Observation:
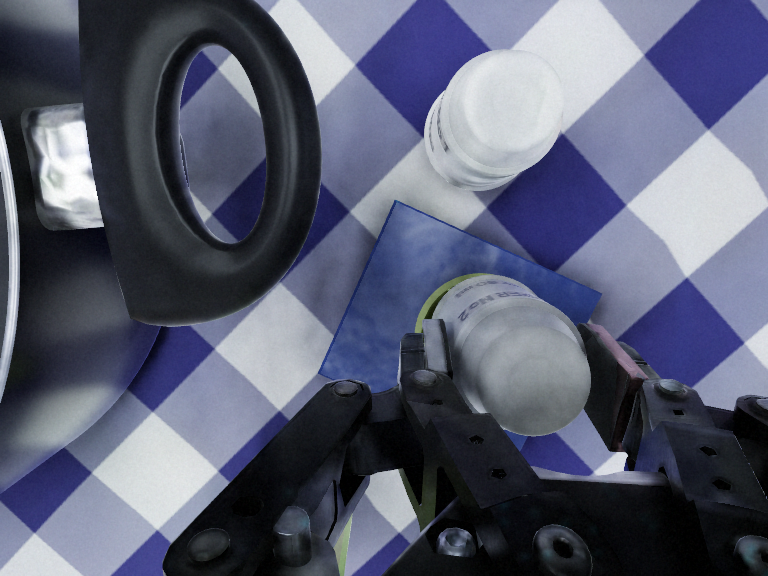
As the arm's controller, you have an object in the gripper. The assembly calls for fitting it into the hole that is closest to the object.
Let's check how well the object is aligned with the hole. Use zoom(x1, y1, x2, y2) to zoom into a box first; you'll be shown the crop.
zoom(370, 220, 640, 490)
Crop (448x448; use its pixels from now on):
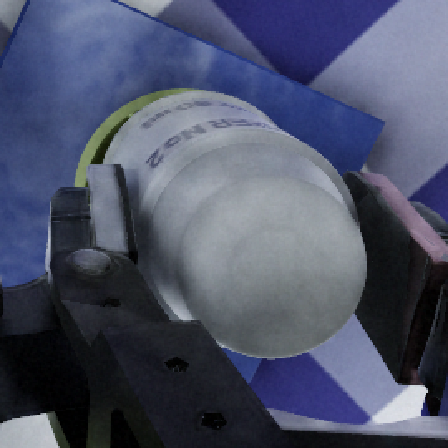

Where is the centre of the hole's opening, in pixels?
(180, 194)

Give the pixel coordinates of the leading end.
(197, 189)

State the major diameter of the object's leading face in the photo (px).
200

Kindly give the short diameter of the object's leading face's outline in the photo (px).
194

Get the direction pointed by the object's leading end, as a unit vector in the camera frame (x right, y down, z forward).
[0.03, -0.09, 1.00]

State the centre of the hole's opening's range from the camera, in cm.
21.9 cm

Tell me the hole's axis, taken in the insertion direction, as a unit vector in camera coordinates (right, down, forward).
[0.03, -0.15, 0.99]

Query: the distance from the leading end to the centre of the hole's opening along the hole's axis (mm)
14.5

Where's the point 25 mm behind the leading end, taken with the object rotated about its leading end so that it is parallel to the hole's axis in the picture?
(218, 218)

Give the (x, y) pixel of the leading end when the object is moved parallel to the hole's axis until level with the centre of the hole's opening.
(187, 175)

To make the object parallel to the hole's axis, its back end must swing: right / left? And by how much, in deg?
0.2° right

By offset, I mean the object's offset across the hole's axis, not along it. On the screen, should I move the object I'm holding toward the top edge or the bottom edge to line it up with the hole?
bottom

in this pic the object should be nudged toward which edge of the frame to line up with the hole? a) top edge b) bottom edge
b

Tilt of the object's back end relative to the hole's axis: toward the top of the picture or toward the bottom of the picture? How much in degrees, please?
3.4° up
